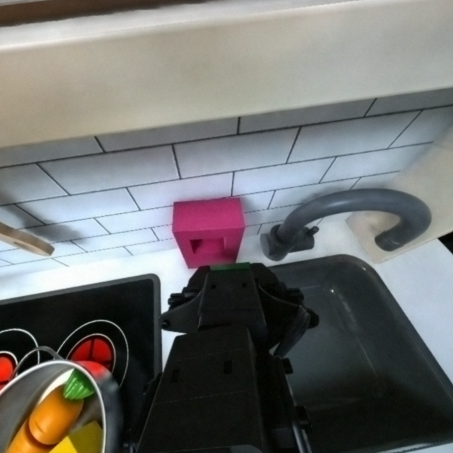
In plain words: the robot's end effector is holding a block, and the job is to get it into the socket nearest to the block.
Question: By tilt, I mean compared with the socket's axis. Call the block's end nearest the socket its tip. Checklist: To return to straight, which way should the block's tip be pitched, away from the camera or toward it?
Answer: The tip should be pitched 13° away from the camera.
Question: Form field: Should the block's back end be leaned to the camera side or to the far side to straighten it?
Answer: The back end should be leaned 13° to the camera side.
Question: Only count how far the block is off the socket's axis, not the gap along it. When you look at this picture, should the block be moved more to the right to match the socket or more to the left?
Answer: left
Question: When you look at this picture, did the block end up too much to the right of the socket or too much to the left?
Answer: right
